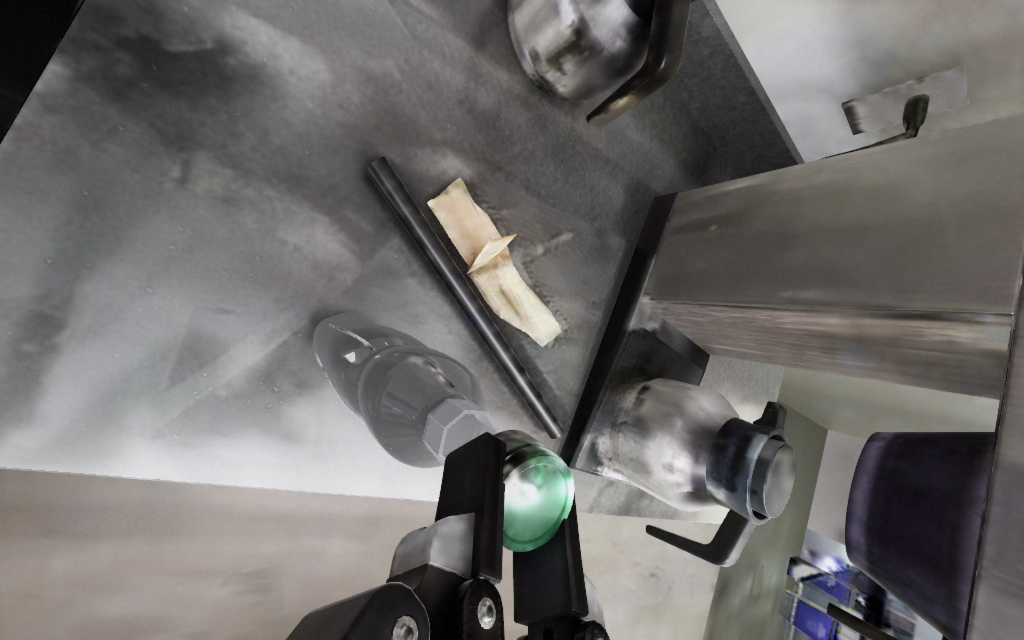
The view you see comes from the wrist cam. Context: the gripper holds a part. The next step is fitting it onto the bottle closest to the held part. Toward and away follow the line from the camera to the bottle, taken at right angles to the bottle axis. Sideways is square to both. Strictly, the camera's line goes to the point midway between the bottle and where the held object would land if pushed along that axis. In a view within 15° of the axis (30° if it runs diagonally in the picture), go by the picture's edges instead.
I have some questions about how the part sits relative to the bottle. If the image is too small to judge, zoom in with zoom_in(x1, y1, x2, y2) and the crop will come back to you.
zoom_in(400, 370, 590, 560)
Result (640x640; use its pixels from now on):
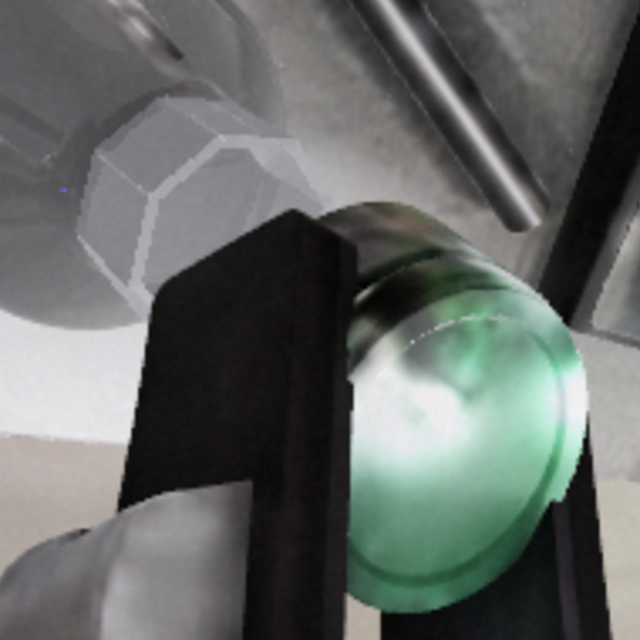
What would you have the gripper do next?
Swing the part's rear end 3.9° up in the image and 3.6° away from the camera, pivoting on its leading end. Shift the part 9.4 mm toward the camera. Then guide it straight on.
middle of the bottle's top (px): (236, 243)
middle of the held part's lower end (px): (353, 346)
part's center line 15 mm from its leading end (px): (426, 421)
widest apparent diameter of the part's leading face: 314 px
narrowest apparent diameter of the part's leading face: 237 px
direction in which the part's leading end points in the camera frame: [-0.47, -0.09, 0.88]
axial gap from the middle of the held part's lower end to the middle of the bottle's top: 14.2 mm
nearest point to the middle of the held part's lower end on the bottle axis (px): (301, 294)
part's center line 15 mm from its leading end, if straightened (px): (439, 416)
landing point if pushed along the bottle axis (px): (285, 291)
